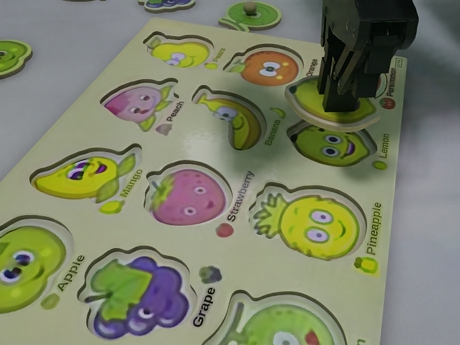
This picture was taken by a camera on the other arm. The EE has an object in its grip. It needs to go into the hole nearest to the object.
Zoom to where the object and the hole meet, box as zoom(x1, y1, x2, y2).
zoom(240, 40, 420, 220)
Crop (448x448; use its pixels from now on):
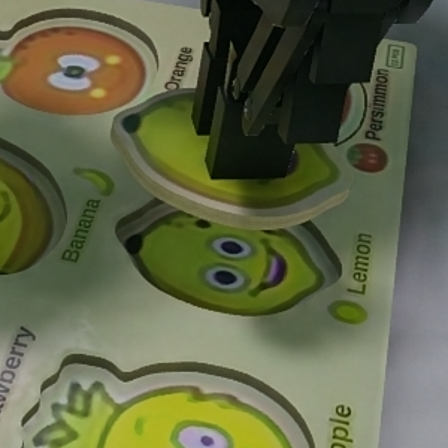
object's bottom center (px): [228, 160]
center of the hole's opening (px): [227, 246]
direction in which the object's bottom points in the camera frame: [-0.08, 0.68, 0.73]

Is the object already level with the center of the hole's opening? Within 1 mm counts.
no
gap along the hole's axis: 3.06 cm
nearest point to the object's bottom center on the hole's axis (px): [247, 152]
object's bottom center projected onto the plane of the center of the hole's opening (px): [209, 254]

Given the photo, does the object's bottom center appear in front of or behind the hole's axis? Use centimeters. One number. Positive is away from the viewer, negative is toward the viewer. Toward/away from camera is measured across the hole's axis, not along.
-0.46

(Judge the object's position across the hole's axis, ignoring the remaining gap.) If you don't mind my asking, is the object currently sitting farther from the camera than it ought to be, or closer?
closer

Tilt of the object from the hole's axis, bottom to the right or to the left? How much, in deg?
4.9° left

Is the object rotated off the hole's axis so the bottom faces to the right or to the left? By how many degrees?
4.9° left
